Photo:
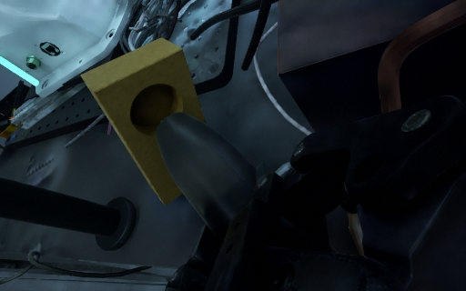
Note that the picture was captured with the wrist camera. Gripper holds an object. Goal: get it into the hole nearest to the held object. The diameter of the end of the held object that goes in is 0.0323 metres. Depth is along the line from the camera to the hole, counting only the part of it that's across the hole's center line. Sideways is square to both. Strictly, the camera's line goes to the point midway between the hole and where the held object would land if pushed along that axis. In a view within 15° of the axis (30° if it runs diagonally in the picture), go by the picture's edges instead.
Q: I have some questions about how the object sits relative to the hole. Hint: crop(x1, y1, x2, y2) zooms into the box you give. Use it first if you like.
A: crop(100, 30, 280, 210)
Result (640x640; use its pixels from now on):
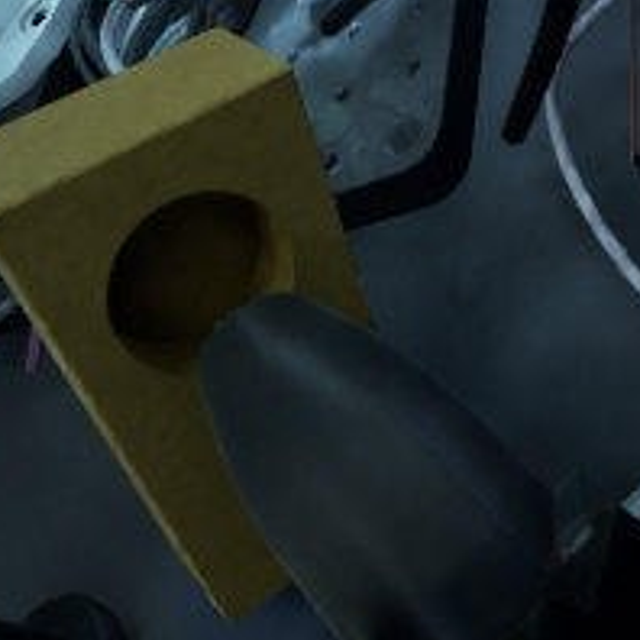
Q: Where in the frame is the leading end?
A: [256, 344]
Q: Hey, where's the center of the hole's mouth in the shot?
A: [205, 287]
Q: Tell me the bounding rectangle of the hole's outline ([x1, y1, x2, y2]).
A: [106, 190, 294, 375]
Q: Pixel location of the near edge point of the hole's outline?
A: [138, 223]
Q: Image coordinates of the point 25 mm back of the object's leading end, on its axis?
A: [337, 438]
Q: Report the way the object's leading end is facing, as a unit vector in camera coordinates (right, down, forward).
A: [-0.63, -0.65, 0.44]
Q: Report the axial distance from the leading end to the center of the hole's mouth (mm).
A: 12
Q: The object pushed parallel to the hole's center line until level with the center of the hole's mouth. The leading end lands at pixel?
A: [226, 316]
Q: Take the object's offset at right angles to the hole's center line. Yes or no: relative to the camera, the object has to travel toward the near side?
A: Yes
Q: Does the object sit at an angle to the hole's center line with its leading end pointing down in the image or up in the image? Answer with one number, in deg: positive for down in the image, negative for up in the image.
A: -4.9
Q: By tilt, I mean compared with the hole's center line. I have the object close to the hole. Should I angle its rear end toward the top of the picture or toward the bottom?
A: Top
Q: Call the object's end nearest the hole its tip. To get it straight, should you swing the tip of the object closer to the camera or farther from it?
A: farther
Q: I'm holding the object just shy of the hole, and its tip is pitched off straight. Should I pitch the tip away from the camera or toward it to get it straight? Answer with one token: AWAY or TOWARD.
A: AWAY
